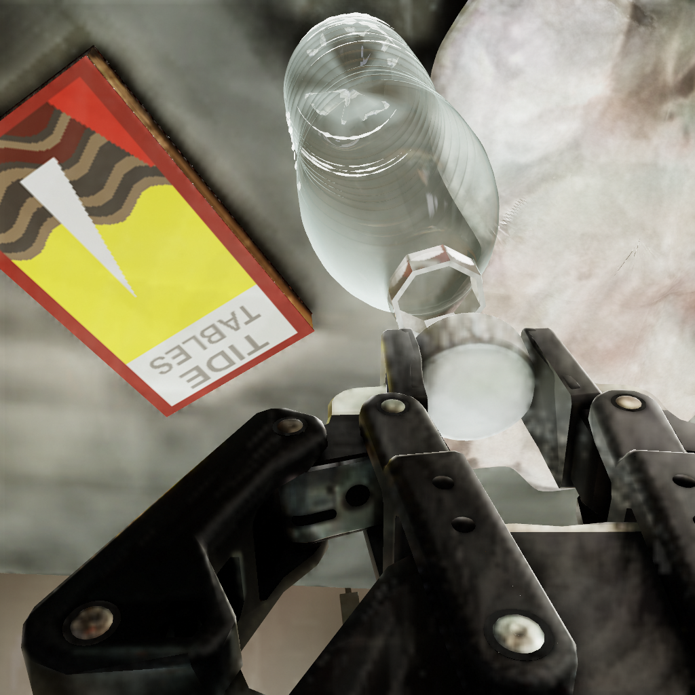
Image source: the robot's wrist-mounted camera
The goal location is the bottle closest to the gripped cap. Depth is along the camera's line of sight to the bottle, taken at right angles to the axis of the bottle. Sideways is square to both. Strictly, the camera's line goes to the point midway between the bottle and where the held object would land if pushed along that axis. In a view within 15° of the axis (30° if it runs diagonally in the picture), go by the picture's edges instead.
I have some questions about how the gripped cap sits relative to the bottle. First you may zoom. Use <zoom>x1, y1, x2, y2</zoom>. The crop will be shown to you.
<zoom>330, 240, 580, 490</zoom>
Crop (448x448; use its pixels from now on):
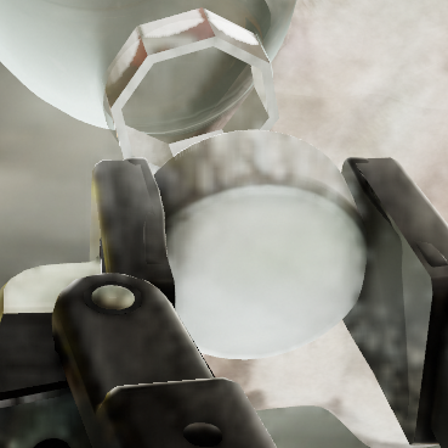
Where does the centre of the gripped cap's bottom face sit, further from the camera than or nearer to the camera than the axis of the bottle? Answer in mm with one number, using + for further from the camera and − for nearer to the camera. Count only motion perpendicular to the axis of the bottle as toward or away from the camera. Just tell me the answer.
+8.0
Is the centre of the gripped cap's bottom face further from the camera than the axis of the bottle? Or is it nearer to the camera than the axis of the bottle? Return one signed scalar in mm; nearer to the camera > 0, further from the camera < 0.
-8.0
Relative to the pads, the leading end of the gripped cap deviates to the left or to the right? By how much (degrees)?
Left, 0.4°
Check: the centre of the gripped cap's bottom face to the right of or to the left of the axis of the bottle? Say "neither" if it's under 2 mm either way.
neither
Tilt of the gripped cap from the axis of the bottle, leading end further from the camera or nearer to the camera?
Further
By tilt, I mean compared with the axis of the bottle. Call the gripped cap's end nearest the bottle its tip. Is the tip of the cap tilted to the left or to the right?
The tip is tilted to the right.
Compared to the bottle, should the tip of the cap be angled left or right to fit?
Left.
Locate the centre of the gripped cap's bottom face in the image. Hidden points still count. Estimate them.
[241, 223]
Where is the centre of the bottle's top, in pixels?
[195, 113]
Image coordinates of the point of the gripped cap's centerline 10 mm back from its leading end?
[254, 267]
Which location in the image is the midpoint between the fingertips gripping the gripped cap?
[237, 224]
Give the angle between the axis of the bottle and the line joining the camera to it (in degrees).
35.6°
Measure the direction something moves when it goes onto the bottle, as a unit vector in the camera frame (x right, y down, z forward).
[-0.11, -0.59, 0.80]
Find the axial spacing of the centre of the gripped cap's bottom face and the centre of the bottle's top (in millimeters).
16.2 mm
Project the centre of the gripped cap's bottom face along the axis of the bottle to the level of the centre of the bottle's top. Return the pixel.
[214, 154]
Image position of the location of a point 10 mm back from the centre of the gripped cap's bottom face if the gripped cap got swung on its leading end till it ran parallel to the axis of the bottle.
[259, 271]
